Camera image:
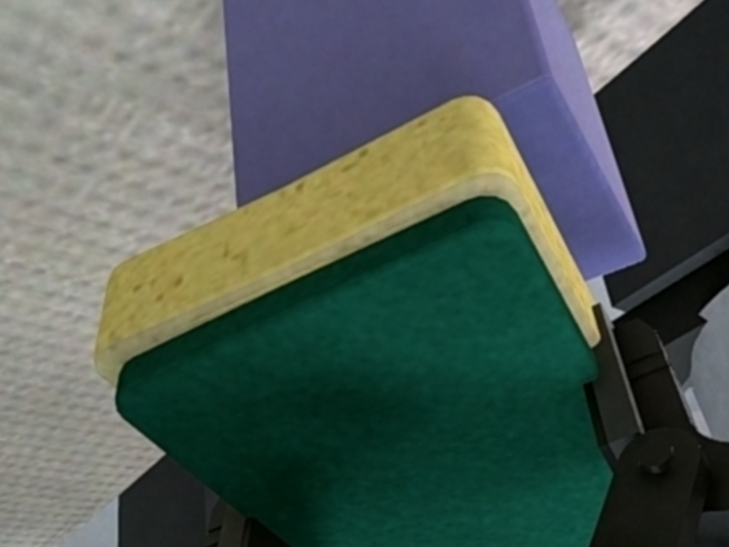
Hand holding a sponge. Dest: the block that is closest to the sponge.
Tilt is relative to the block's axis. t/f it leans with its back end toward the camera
true
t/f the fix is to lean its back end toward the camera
false
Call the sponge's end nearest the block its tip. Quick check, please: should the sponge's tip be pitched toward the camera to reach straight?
Yes
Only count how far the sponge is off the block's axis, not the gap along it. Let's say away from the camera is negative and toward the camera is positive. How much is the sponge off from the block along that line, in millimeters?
+5.5 mm
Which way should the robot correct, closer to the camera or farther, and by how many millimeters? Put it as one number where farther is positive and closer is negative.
+5.5 mm
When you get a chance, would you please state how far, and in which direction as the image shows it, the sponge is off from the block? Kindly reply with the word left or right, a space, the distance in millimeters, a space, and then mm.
left 12.0 mm
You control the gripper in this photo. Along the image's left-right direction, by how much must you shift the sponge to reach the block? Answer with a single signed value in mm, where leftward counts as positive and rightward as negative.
-12.0 mm
